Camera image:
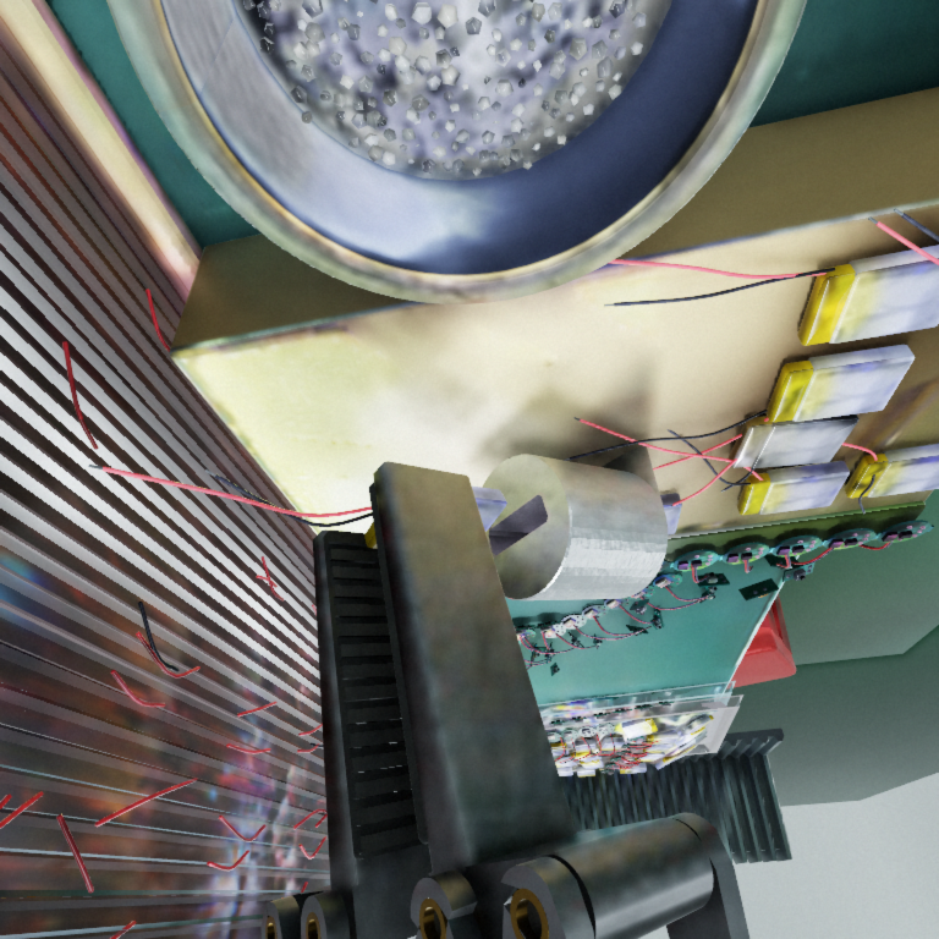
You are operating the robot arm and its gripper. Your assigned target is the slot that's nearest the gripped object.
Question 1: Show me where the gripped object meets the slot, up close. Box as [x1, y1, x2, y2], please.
[170, 320, 650, 800]
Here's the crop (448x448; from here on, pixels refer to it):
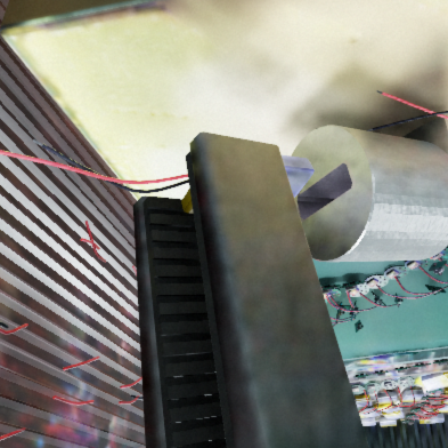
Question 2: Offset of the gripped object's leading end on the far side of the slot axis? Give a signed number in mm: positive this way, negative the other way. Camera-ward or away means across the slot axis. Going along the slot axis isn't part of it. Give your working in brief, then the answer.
Leading end at (293,189), slot at (323,192)
Gap along the axis ≈ 8.2 mm
Pushed straight in, it lands at (316,191)
Its miss has a component of 6.5 px further from the camera
Scale that way ≈ 2.45 px/mm
Offset = 6.5 / 2.45 = 2.7 mm
Final answer: 2.7
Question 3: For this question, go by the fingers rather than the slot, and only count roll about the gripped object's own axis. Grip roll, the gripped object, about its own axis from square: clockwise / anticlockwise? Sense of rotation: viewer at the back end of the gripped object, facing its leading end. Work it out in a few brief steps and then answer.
Across its leading end, its midline runs from (289,182) to (297,197)
Square in the fingers, that would run from (290,180) to (295,199)
So it's rolled about 15° anticlockwise
Final answer: Anticlockwise
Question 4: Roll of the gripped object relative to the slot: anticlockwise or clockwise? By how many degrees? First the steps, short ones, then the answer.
Across its leading end, its midline runs from (289,182) to (297,197)
Matched to the slot, that would run from (291,180) to (295,199)
So it's rolled about 16° anticlockwise
Final answer: Anticlockwise, 16°
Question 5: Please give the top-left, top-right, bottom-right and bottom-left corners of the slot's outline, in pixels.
(296,197), (345,161), (353,186), (302,221)
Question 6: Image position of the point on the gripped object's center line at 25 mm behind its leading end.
(212,182)
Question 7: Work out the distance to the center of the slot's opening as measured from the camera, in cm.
15.4 cm
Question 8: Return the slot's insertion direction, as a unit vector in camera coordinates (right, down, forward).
[0.79, 0.12, 0.60]
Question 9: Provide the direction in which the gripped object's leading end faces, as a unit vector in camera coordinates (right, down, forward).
[0.79, 0.12, 0.61]
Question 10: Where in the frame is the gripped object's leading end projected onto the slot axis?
(299,190)
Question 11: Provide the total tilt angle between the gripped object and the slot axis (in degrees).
1°
